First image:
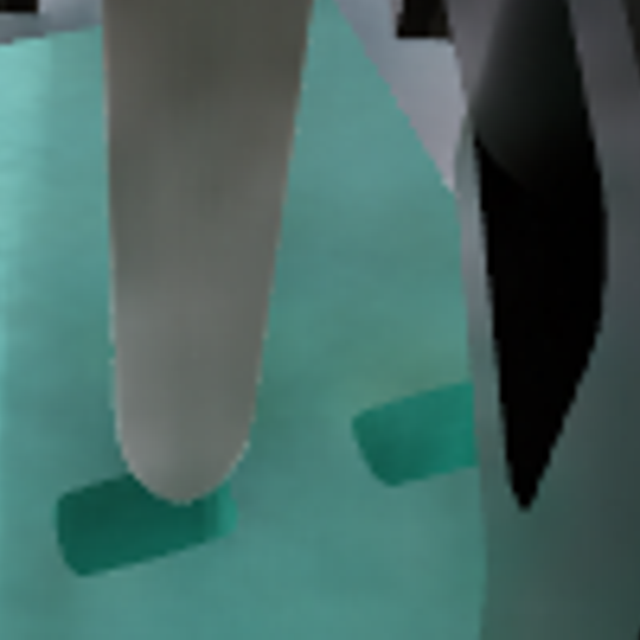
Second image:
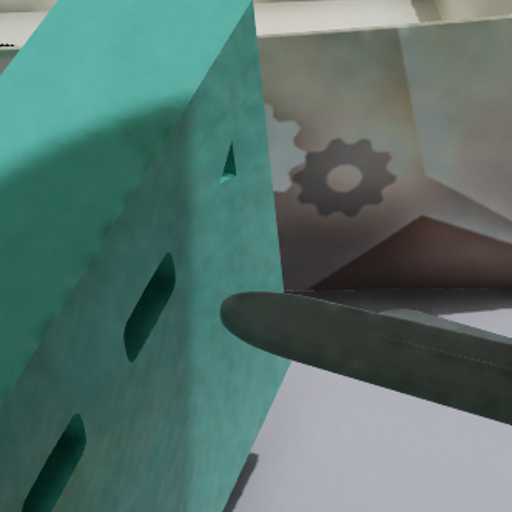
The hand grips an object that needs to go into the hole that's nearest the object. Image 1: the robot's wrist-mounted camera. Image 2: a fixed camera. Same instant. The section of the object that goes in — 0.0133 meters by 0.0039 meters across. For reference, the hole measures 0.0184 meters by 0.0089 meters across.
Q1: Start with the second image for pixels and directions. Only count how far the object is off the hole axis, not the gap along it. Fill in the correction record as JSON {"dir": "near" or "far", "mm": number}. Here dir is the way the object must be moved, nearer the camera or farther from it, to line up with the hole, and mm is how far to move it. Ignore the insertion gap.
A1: {"dir": "far", "mm": 5.0}

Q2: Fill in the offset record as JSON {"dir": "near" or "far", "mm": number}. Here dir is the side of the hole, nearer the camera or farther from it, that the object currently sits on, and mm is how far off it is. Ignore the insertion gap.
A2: {"dir": "near", "mm": 5.0}

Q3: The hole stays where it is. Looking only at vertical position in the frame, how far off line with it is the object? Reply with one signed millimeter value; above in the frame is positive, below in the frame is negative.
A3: +2.3 mm

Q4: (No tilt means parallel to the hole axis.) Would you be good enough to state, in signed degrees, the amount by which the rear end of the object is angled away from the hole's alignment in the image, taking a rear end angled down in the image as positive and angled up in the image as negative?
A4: +2°
